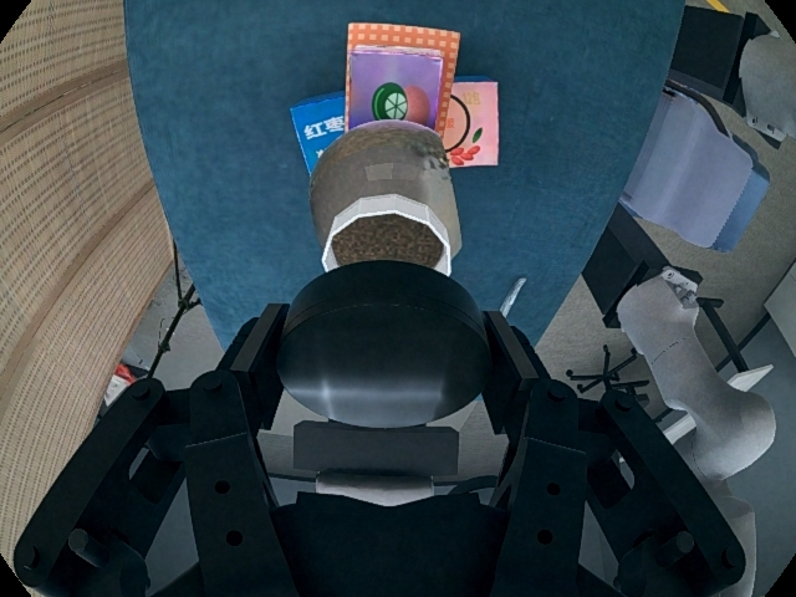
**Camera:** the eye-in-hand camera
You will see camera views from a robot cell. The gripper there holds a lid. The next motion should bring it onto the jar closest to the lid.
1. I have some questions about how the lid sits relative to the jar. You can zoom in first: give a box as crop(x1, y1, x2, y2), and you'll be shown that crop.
crop(190, 110, 600, 520)
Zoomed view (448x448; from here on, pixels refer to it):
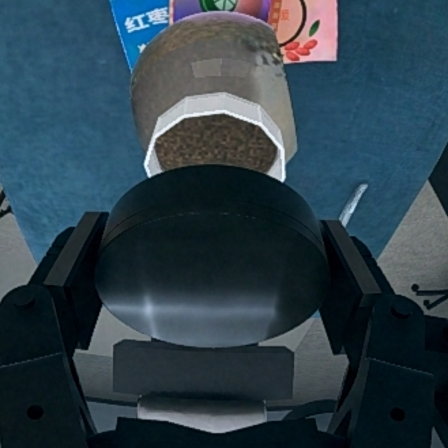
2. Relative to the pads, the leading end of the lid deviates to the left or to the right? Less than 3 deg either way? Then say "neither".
neither
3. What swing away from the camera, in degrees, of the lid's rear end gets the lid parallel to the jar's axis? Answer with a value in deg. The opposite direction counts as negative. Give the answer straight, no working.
+4
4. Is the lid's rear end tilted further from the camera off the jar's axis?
No
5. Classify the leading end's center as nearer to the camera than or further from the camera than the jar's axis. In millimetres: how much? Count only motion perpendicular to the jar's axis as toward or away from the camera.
8 mm nearer
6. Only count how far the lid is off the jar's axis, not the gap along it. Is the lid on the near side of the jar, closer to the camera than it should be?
Yes
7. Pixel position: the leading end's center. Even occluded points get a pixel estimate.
(212, 251)
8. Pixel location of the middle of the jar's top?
(215, 171)
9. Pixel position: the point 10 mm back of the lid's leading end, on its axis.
(212, 278)
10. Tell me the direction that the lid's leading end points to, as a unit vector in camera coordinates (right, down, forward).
[-0.02, -0.67, 0.74]
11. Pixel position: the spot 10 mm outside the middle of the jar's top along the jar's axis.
(214, 188)
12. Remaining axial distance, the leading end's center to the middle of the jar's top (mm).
46 mm
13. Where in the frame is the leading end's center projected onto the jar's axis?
(212, 266)
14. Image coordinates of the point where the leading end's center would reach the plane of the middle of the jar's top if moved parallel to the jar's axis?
(215, 156)
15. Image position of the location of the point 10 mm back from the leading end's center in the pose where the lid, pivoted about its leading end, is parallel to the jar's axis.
(211, 279)
